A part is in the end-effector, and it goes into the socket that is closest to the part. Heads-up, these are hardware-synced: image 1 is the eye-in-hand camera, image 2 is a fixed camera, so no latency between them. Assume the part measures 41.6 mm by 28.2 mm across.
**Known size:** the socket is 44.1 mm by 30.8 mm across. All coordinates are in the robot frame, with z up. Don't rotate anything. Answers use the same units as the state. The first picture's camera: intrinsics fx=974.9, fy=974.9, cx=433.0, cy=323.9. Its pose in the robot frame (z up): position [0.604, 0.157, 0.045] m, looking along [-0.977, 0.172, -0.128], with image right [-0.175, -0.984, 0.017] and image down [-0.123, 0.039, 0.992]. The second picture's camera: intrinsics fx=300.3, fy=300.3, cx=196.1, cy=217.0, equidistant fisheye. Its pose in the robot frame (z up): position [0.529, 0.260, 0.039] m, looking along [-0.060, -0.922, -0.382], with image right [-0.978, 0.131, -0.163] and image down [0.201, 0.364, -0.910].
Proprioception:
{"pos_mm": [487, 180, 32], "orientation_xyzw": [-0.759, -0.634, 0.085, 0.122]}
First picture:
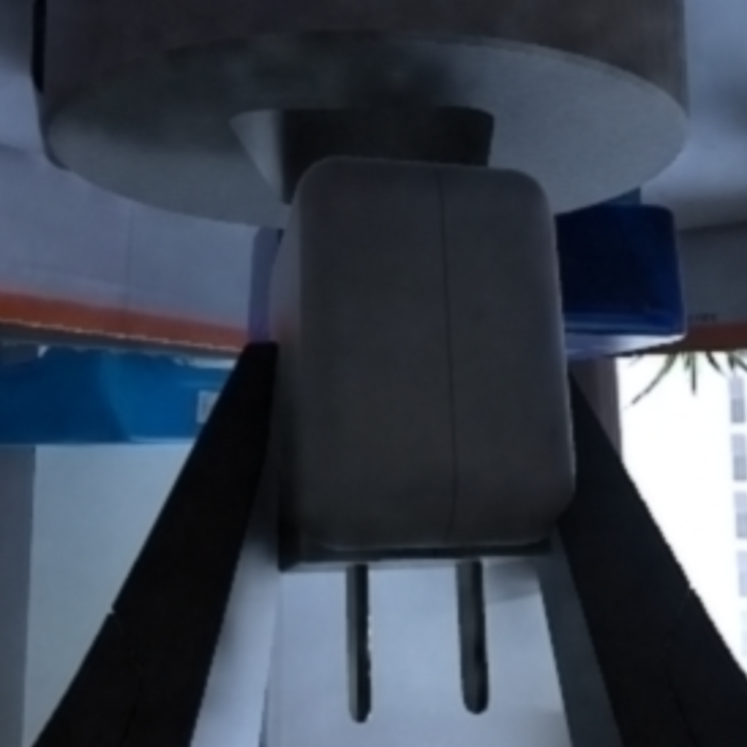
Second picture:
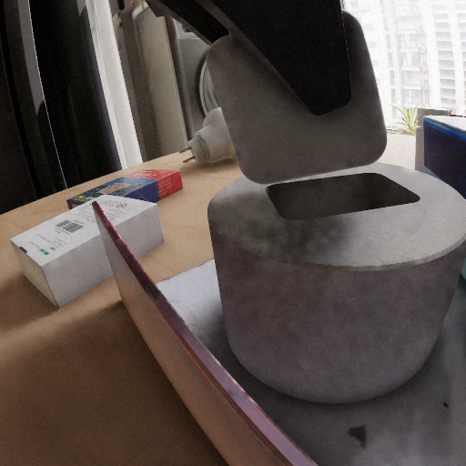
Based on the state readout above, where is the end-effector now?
[487, 180, 32]
